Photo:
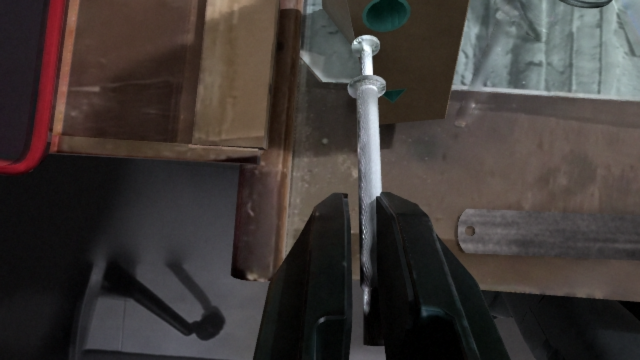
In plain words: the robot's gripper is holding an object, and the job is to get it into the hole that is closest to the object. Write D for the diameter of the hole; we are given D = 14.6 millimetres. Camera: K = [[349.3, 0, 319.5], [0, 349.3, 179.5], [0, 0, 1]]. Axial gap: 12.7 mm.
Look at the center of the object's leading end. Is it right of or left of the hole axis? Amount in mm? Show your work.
Leading end at [365, 45], hole at [386, 14]
Gap along the axis ≈ 12.7 mm
Pushed straight in, it lands at [364, 16]
Its miss has a component of 21.4 px left
Scale that way ≈ 2.76 px/mm
Offset = 21.4 / 2.76 = 7.8 mm
=> 7.8 mm left
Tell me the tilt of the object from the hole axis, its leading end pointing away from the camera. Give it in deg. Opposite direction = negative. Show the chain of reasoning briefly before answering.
Leading end at [365, 45]
50 mm back along its center line: [369, 176]
If it were straight, that would be at [369, 176]
The difference has a component of 0.8 px toward the camera
At about 1.03 px/mm, that's 0.8 / 1.03 = 0.8 mm
Its tail end leans asin(0.8 / 50) = 1° that way, so its leading end points away from the camera
=> 1
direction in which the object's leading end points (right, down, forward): [0.02, -0.95, 0.33]
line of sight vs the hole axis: 47°
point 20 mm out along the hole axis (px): [388, 60]
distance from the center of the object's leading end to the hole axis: 7.8 mm
